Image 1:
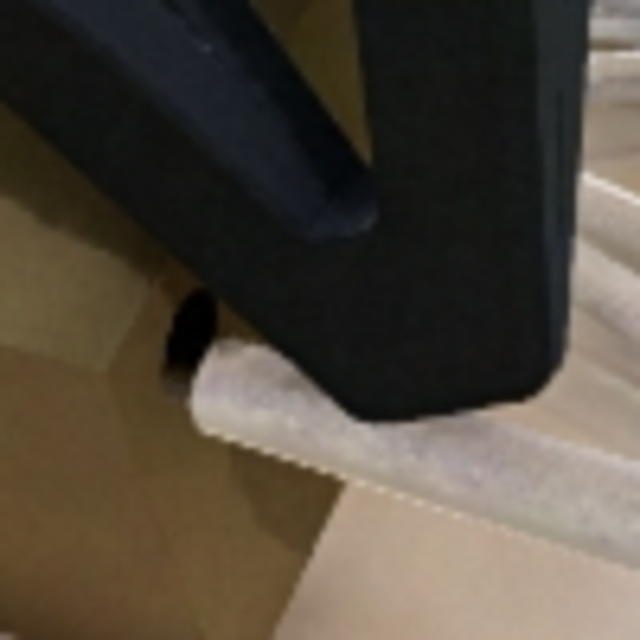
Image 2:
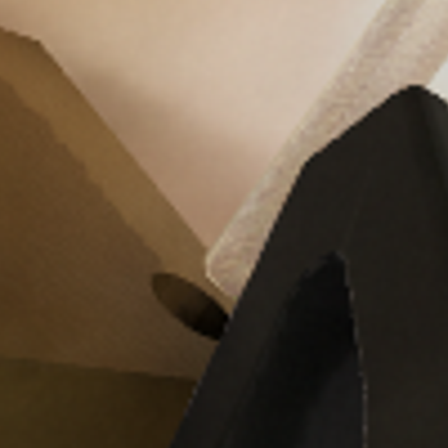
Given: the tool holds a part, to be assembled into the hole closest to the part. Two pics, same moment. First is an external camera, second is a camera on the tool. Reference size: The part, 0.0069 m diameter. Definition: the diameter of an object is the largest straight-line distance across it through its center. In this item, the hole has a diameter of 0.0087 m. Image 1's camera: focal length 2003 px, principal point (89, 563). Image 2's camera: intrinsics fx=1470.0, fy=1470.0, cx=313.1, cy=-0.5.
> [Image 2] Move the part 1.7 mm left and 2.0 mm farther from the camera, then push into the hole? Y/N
No. That move goes the wrong way. Move the part 1.7 mm left and 2.0 mm closer to the camera. Then guide it straight in.

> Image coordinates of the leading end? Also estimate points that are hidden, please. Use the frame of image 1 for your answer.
(209, 382)

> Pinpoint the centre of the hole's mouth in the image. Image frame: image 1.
(189, 344)

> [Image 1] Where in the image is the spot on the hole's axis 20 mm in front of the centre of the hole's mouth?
(450, 419)

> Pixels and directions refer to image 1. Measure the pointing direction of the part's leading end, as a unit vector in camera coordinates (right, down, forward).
[-0.87, -0.32, 0.38]

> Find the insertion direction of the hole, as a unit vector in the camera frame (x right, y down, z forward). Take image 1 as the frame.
[-0.87, -0.30, 0.39]

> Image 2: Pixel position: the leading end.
(234, 285)

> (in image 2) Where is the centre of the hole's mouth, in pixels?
(193, 306)

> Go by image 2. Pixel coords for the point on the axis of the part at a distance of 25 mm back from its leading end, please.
(405, 45)

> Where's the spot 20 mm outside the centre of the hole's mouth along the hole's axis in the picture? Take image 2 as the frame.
(331, 116)

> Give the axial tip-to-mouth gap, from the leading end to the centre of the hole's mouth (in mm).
2.8 mm

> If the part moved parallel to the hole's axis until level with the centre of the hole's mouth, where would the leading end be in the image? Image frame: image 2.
(215, 311)

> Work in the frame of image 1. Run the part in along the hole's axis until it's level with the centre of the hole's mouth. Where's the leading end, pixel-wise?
(174, 371)

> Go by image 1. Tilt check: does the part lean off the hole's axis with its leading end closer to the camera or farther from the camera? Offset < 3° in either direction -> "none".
none
